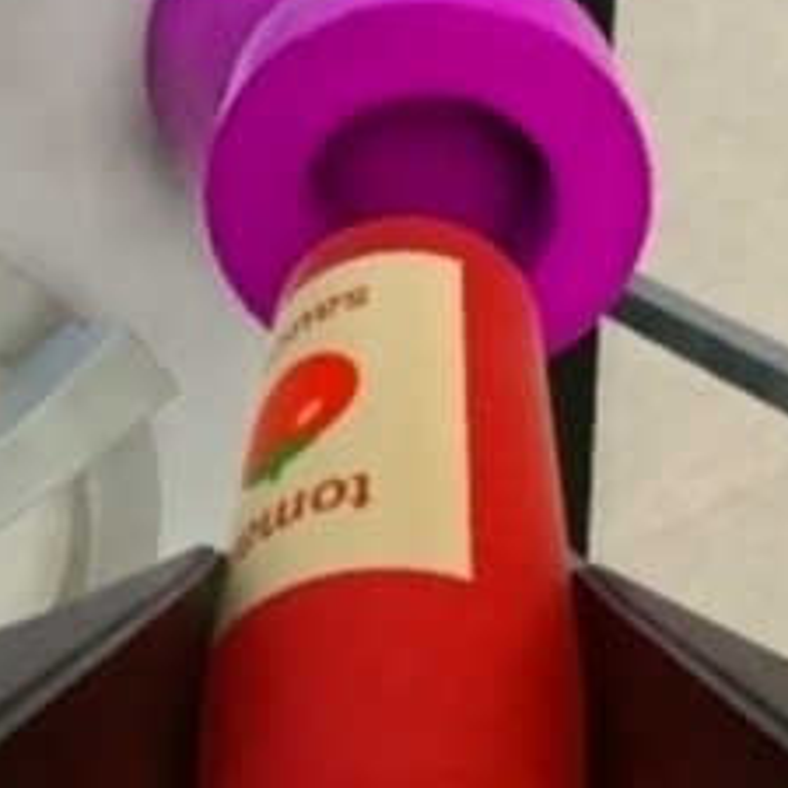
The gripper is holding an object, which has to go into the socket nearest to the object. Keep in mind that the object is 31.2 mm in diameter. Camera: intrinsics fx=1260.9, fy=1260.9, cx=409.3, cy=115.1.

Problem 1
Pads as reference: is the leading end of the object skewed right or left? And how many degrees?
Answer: 0 degrees
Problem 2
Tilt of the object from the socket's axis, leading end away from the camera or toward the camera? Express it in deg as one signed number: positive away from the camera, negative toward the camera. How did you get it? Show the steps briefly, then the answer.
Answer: If it were straight, the object would be seen about 35° from end-on
It's seen about 35° from end-on
Its back end leans 35 - 35 = 0°
=> 0
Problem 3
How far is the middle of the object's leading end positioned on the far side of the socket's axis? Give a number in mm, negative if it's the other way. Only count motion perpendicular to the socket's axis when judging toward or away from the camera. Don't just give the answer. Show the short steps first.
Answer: Leading end at [407, 325], socket at [428, 210]
Gap along the axis ≈ 30.0 mm
Pushed straight in, it lands at [407, 199]
Its miss has a component of 10.6 px toward the camera
Scale that way ≈ 6.18 px/mm
Offset = 10.6 / 6.18 = 1.7 mm
=> -1.7
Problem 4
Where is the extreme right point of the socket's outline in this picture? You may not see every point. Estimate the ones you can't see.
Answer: [558, 209]
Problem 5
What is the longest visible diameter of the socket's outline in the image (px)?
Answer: 259 px
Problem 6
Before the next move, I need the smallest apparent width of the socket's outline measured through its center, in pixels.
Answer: 223 px
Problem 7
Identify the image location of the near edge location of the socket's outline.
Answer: [427, 92]
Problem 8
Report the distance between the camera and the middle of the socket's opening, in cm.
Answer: 17.8 cm
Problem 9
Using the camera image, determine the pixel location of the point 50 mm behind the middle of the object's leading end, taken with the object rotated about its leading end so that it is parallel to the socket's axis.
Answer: [405, 677]
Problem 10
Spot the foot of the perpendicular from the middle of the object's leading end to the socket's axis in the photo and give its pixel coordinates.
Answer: [431, 336]
